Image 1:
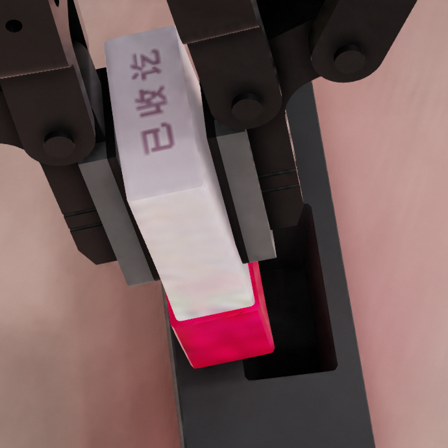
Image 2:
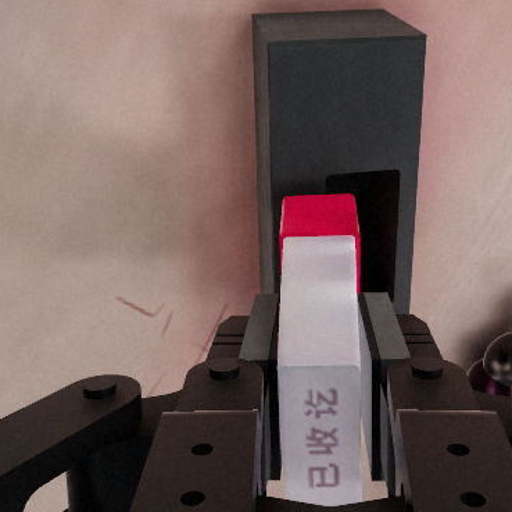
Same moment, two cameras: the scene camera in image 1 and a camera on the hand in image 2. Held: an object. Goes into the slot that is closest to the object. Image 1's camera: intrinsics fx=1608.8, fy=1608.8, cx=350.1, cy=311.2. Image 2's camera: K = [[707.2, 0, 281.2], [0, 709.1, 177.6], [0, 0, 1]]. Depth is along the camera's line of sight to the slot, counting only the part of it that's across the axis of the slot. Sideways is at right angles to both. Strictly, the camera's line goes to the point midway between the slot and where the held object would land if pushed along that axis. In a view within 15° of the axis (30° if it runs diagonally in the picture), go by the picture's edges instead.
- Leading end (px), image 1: (219, 279)
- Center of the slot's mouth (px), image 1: (278, 289)
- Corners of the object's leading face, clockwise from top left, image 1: (166, 209), (247, 192), (275, 353), (191, 370)
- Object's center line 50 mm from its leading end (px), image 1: (171, 157)
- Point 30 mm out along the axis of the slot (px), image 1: (283, 221)
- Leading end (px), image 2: (320, 263)
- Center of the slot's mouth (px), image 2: (361, 241)
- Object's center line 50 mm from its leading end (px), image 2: (322, 392)
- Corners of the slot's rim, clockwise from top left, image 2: (325, 174), (400, 169), (393, 303), (324, 309)
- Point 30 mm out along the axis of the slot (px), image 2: (391, 302)
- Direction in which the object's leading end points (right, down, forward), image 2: [0.04, -0.37, 0.93]
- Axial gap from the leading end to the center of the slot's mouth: 8.8 mm
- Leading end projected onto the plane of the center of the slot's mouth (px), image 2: (314, 247)
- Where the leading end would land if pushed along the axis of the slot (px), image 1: (219, 298)

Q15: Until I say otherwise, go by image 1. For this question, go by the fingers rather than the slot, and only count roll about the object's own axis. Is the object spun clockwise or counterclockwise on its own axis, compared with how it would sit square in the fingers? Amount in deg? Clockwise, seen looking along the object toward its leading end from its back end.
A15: Counterclockwise, 1°

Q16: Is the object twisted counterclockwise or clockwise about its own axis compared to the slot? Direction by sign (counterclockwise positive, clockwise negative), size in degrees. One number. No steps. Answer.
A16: 1

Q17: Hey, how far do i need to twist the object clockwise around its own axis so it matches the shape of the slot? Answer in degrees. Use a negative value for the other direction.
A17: 1

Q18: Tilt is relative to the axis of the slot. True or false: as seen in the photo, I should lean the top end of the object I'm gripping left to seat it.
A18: False

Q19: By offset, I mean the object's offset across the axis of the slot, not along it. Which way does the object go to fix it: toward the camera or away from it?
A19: Away from the camera, 2.5 mm.

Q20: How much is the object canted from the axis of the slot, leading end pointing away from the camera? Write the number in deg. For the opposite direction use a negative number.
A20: 1

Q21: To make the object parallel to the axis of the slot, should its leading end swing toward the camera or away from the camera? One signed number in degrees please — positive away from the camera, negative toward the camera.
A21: -1
